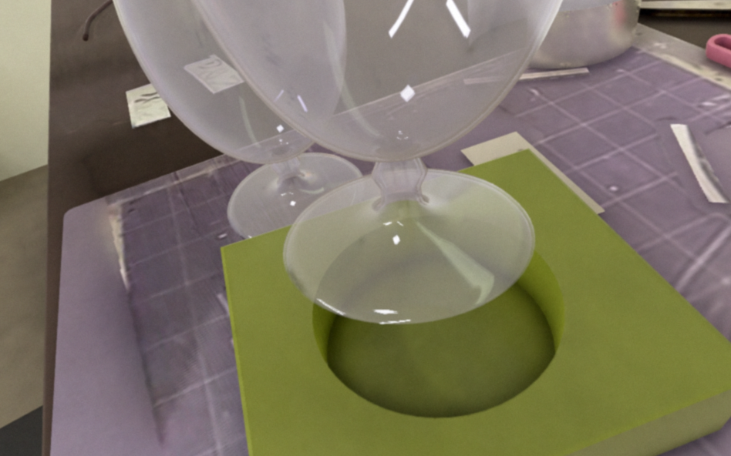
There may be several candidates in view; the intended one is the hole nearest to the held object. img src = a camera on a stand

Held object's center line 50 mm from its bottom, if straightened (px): [382, 59]
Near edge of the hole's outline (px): [447, 417]
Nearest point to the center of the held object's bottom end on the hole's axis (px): [428, 247]
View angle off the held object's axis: 53°
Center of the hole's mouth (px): [432, 298]
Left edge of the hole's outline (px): [312, 310]
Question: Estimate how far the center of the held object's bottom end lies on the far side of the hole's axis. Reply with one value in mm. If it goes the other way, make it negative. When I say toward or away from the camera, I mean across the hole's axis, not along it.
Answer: +5.6
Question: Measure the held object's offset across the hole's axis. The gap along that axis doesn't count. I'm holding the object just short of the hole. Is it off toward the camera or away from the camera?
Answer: It's off away from the camera.
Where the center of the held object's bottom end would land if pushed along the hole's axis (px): [411, 286]
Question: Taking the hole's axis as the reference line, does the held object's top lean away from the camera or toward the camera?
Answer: Away
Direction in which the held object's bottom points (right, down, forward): [0.12, 0.79, 0.60]
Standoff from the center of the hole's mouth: 22.3 mm
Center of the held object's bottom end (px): [405, 234]
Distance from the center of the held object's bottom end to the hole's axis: 8.1 mm
